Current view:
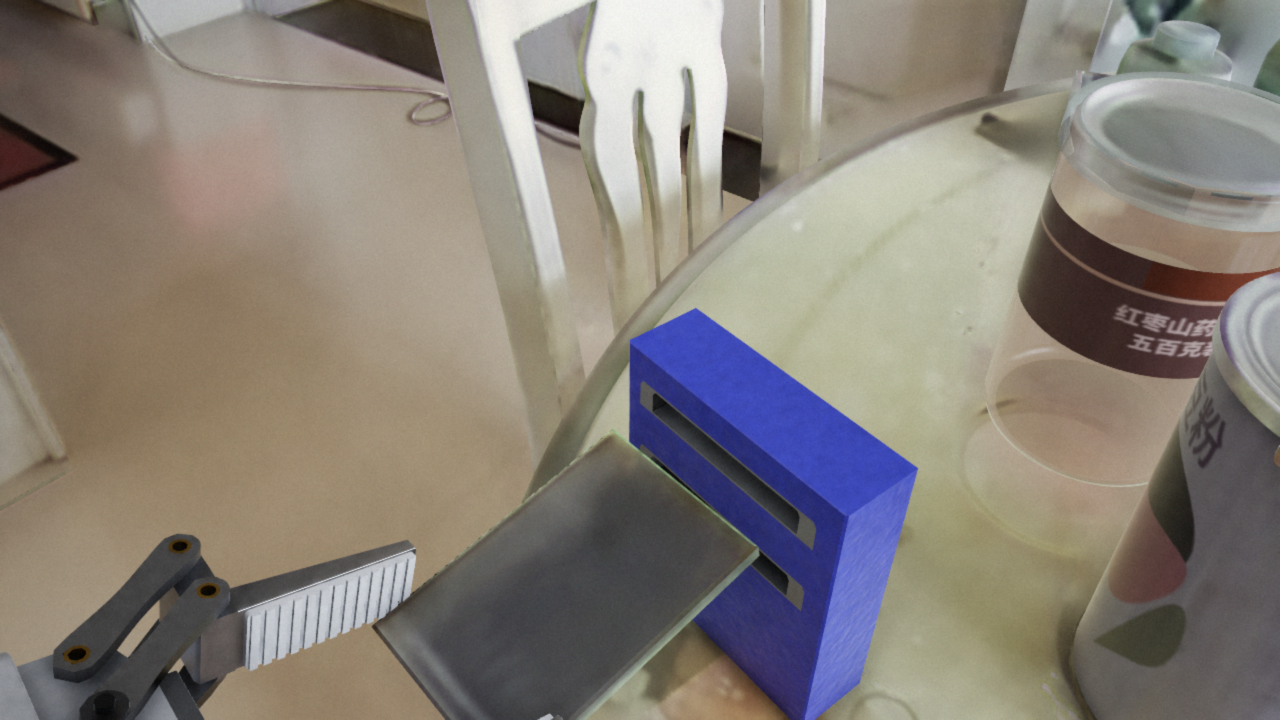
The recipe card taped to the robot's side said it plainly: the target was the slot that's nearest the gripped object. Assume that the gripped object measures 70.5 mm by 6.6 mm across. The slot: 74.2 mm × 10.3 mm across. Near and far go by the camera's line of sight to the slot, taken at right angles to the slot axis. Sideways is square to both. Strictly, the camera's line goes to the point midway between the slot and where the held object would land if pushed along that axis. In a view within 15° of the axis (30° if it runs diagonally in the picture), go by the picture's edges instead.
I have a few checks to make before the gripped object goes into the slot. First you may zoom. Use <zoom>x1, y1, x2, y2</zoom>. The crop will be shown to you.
<zoom>280, 120, 880, 720</zoom>
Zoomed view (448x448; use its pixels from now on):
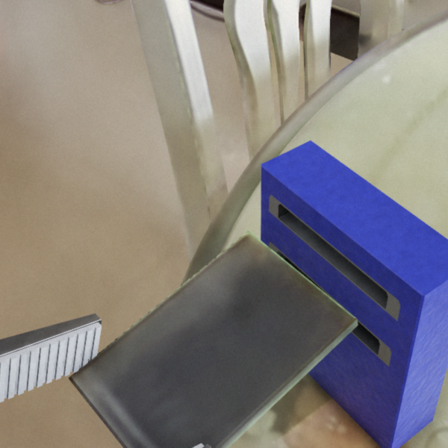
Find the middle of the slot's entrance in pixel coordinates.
(329, 252)
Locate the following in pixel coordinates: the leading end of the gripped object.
(300, 274)
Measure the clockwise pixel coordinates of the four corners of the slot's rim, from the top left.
(278, 202), (388, 293), (385, 309), (278, 217)
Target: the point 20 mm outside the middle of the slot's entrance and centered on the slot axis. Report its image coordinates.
(295, 272)
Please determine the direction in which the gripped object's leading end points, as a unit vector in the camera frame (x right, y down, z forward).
[0.73, -0.58, 0.36]
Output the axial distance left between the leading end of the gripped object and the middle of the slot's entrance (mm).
17.7
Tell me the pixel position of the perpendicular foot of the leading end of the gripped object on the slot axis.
(299, 270)
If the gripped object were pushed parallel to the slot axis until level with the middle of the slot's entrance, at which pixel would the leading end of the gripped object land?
(329, 257)
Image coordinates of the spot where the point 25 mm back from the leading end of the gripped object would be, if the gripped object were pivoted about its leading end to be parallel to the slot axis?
(256, 300)
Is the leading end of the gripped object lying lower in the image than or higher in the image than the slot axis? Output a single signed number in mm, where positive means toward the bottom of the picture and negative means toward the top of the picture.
1.7
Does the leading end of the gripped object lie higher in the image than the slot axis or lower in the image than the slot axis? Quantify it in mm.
1.7 mm lower
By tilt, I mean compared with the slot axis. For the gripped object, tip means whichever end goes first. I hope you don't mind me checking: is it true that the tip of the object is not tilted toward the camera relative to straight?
No
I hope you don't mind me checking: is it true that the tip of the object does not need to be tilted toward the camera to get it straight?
Yes
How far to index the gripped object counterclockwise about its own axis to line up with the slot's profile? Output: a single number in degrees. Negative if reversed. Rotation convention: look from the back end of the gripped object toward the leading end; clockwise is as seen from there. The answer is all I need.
1
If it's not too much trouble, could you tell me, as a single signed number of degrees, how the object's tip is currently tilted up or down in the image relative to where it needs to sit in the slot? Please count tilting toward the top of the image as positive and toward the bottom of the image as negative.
+10°
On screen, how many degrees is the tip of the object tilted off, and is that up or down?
10°, up
